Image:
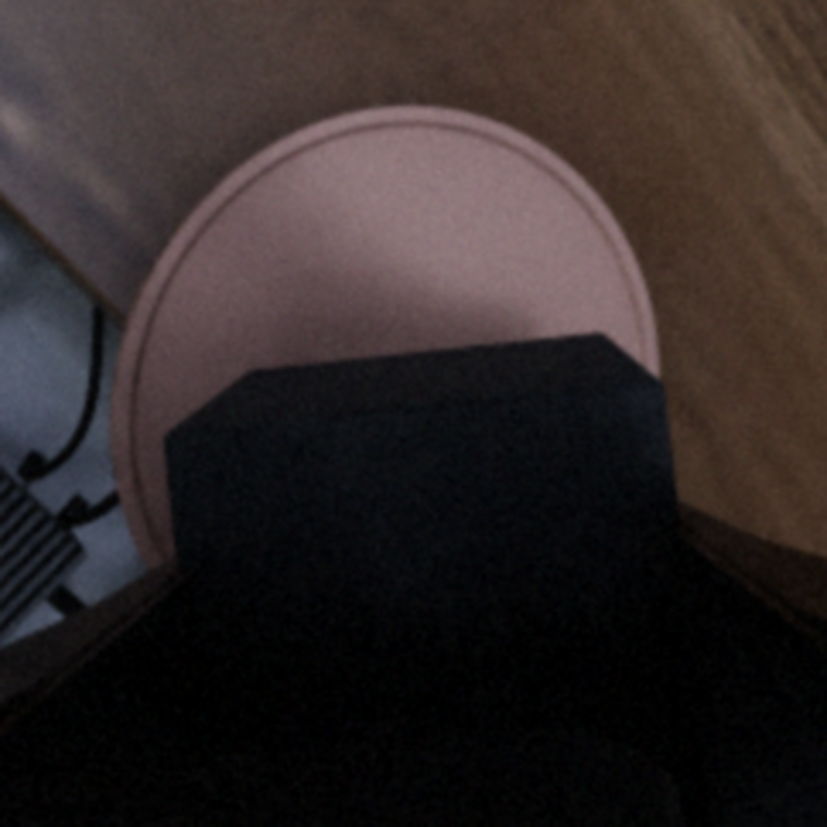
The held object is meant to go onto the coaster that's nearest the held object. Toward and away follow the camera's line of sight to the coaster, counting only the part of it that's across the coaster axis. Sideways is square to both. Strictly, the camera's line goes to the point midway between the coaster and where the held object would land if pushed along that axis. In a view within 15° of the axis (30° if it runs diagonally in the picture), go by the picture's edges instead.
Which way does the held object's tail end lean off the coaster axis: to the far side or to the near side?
near side
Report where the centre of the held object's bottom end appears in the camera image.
[444, 525]
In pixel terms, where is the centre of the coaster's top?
[409, 403]
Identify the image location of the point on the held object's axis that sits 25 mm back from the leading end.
[441, 575]
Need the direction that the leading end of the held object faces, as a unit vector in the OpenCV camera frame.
[0.04, 0.00, 1.00]
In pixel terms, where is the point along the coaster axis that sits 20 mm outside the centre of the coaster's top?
[467, 429]
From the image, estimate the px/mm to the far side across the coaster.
5.6
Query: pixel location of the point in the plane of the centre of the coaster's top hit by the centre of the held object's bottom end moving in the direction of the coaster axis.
[400, 496]
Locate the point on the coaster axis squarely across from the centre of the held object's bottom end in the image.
[454, 424]
